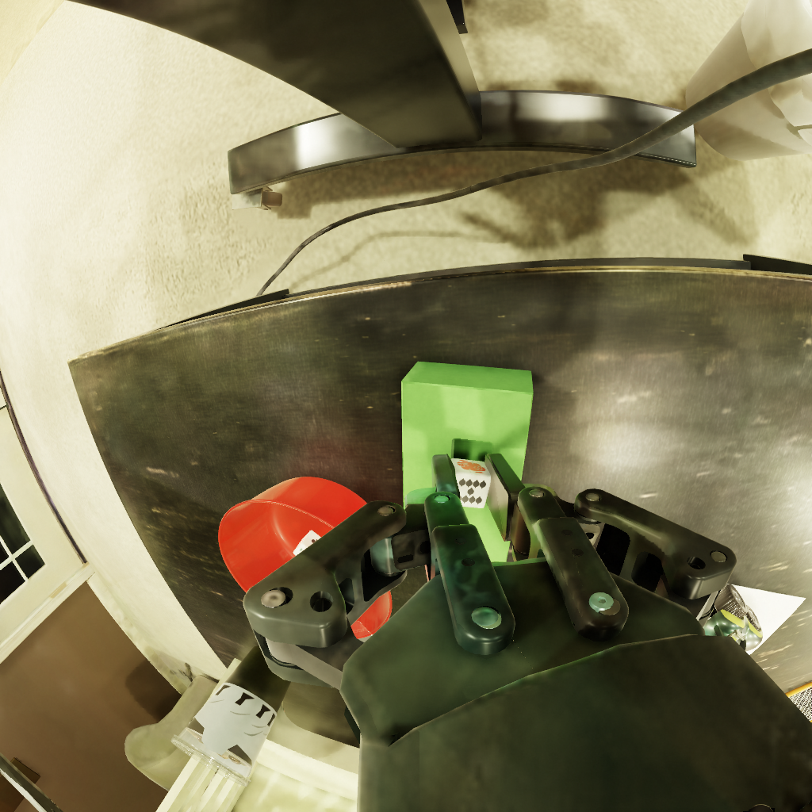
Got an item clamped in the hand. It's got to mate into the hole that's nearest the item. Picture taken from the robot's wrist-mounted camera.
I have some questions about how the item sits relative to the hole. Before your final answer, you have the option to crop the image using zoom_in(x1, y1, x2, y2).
zoom_in(420, 420, 520, 520)
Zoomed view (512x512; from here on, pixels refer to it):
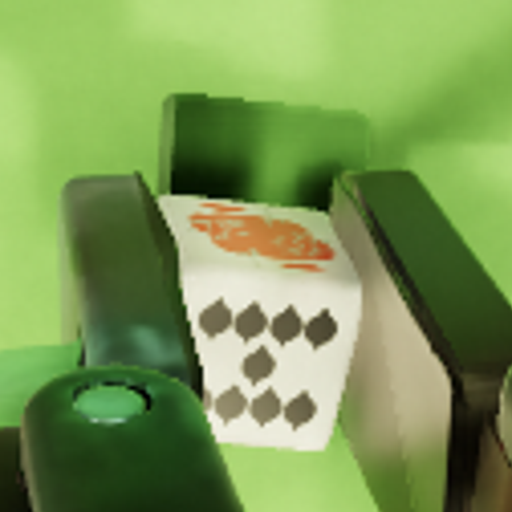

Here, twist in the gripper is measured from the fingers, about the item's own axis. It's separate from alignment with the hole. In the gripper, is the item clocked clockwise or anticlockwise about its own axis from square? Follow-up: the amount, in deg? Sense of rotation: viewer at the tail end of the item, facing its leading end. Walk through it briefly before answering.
Across its leading end, its midline runs from [135, 270] to [312, 289]
Square in the fingers, that would run from [134, 282] to [314, 277]
So it's rolled about 8° clockwise
Answer: clockwise, 8°

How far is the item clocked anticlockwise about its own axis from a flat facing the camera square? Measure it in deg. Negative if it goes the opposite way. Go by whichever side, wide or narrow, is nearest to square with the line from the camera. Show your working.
Across its leading end, its midline runs from [135, 270] to [312, 289]
Square to the camera, that would run from [139, 311] to [310, 247]
So it's rolled about 29° clockwise
Answer: -29

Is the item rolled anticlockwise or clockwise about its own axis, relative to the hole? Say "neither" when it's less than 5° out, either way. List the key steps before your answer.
Across its leading end, its midline runs from [135, 270] to [312, 289]
Matched to the hole, that would run from [134, 282] to [314, 277]
So it's rolled about 8° clockwise
Answer: clockwise

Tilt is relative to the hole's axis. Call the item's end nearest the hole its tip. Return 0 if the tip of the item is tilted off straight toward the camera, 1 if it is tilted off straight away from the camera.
1

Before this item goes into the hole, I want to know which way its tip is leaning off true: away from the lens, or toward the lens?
Away from the lens

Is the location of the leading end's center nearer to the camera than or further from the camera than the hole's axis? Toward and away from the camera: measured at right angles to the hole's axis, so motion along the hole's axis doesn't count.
further

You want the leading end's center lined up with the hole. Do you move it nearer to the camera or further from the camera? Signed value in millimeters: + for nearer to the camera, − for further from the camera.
6.2
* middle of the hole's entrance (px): [259, 193]
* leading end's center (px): [225, 280]
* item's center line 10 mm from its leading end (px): [244, 332]
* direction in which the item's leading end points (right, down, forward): [-0.03, -0.27, 0.96]
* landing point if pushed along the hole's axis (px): [233, 247]
